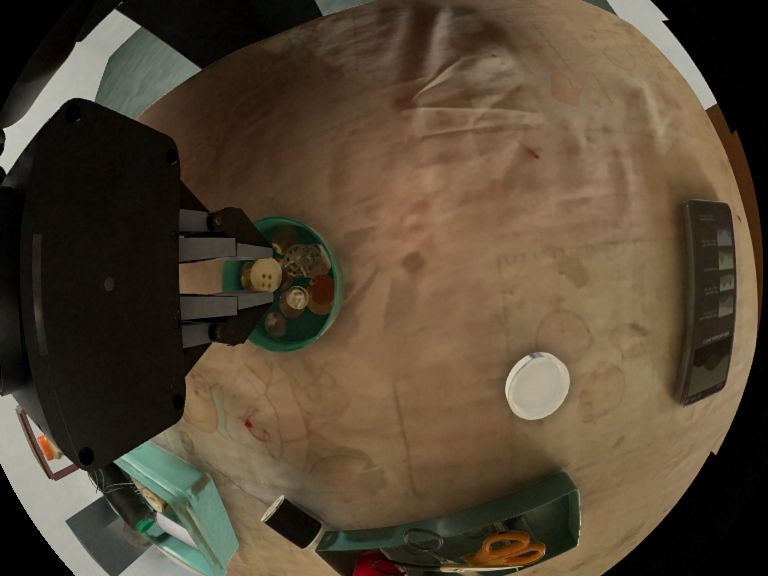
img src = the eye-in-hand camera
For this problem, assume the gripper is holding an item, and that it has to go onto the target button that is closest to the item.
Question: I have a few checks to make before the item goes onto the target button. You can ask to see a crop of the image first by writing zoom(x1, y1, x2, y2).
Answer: zoom(240, 220, 340, 320)
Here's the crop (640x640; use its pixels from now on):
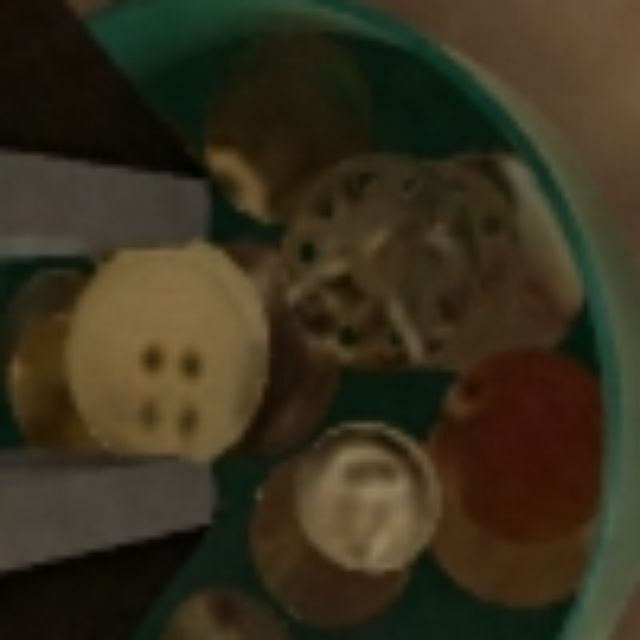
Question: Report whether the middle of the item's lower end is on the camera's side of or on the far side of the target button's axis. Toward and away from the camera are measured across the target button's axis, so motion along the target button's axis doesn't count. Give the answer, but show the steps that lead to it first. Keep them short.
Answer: Leading end at [174, 354], target button at [239, 350]
Gap along the axis ≈ 27.0 mm
Pushed straight on, it lands at [315, 345]
Its miss has a component of 76.2 px towards the camera
Scale that way ≈ 8.39 px/mm
Offset = 76.2 / 8.39 = 9.1 mm
Answer: camera's side
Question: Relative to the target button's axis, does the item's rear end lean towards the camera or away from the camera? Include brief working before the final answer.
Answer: If it were straight, the item would be seen about 32° from end-on
It's seen about 20° from end-on
Its rear end leans 32 - 20 = 12° towards the camera, so its leading end points away from the camera
Answer: towards
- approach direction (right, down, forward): [0.16, -0.07, 0.98]
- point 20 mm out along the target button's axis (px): [134, 357]
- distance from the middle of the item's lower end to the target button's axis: 9.1 mm
